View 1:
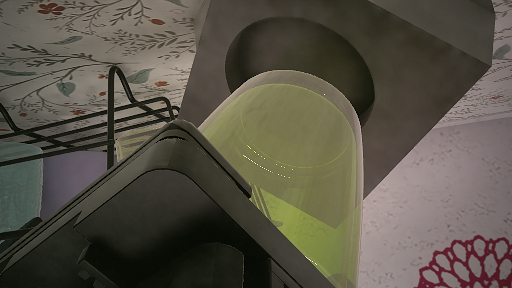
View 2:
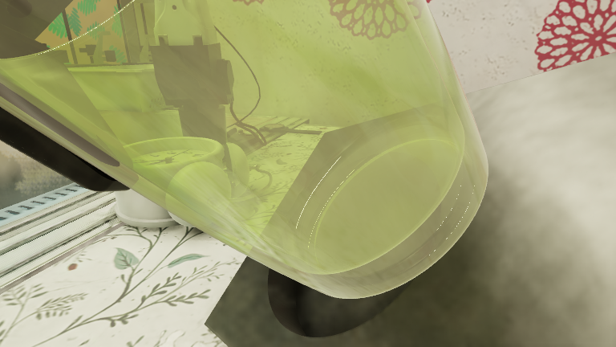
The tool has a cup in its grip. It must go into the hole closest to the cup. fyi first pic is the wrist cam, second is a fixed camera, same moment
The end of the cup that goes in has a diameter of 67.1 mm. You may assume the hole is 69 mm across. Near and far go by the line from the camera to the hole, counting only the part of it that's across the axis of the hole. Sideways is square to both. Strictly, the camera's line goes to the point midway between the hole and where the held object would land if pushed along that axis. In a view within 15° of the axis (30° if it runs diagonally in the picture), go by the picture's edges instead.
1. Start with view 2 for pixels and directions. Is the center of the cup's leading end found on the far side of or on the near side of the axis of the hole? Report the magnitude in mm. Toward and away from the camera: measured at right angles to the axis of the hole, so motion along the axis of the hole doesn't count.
near side, 11 mm
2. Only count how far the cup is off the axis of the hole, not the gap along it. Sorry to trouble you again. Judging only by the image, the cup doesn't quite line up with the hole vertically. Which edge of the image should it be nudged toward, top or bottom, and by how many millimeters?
Bottom, 15 mm
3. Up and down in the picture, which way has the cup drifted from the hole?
Up
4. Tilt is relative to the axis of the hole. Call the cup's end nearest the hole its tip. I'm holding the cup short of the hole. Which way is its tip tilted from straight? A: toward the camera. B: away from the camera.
A
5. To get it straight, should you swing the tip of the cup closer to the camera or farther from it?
farther
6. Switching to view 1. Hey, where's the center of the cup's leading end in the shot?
[294, 124]
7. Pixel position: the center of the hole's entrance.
[296, 87]
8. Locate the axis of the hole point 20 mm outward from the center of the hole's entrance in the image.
[280, 115]
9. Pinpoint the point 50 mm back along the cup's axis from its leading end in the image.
[262, 203]
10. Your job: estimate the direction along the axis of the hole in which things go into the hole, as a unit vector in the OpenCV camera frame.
[0.37, -0.66, 0.66]
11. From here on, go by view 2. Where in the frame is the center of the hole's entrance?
[341, 230]
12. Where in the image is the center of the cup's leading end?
[383, 205]
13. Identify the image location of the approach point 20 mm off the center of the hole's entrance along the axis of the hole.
[301, 194]
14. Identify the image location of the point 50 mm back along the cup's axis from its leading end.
[263, 76]
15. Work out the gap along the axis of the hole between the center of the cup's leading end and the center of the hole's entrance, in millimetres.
4 mm
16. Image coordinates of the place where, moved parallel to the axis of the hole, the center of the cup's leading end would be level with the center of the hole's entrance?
[390, 212]
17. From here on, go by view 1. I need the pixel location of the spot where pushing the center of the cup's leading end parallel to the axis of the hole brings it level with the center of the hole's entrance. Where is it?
[297, 119]
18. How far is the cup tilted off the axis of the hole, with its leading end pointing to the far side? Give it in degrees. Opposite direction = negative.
3
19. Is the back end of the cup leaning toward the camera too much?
Yes
